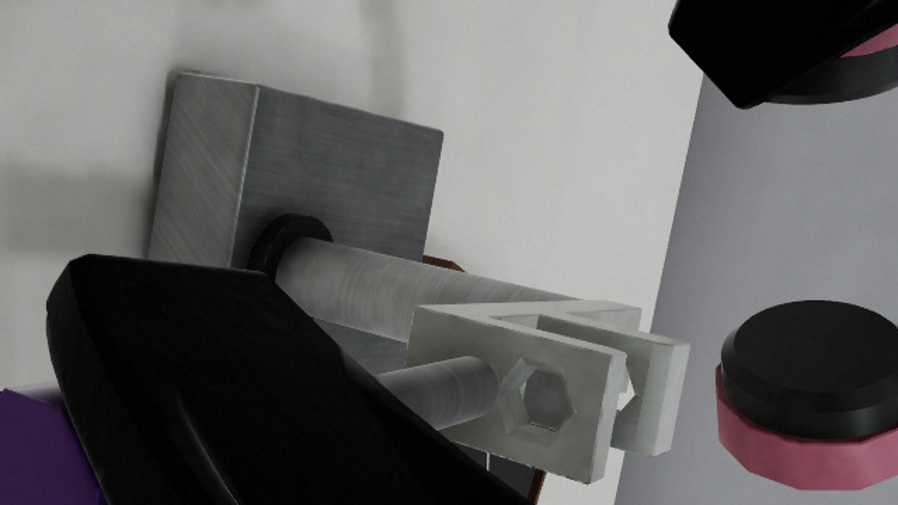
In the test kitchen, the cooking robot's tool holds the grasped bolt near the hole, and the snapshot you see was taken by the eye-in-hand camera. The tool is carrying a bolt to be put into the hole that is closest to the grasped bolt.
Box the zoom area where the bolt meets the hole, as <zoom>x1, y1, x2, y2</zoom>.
<zoom>290, 205, 590, 505</zoom>
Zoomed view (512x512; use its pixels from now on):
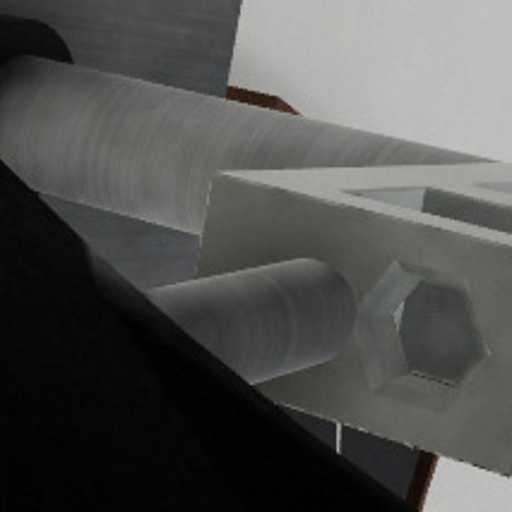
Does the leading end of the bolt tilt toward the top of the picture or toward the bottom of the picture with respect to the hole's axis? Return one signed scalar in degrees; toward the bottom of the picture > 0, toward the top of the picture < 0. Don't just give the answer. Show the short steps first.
Leading end at x=327, y=306
10 mm back along its center line: x=259, y=323
If it were straight, that would be at x=261, y=317
The difference has a component of 5.6 px toward the bottom of the picture
At about 13.96 px/mm, that's 5.6 / 13.96 = 0.4 mm
Its rear end leans asin(0.4 / 10) = 2° that way, so its leading end points toward the top of the picture
=> -2
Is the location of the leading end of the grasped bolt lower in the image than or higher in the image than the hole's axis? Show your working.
Leading end at x=327, y=306, hole at x=418, y=335
Gap along the axis ≈ 10.4 mm
Pushed straight in, it lands at x=387, y=295
Its miss has a component of 44.8 px toward the top of the picture
Scale that way ≈ 12.37 px/mm
Offset = 44.8 / 12.37 = 3.6 mm
=> Higher
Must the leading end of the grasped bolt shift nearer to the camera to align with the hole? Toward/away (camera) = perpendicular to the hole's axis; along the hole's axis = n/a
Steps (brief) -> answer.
Leading end at x=327, y=306, hole at x=418, y=335
Gap along the axis ≈ 10.4 mm
Pushed straight in, it lands at x=387, y=295
Its miss has a component of 22.5 px further from the camera
Scale that way ≈ 11.04 px/mm
Offset = 22.5 / 11.04 = 2.0 mm
=> Yes
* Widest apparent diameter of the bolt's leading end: 89 px
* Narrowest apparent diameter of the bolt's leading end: 76 px
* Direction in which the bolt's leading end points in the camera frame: [0.51, -0.02, 0.86]
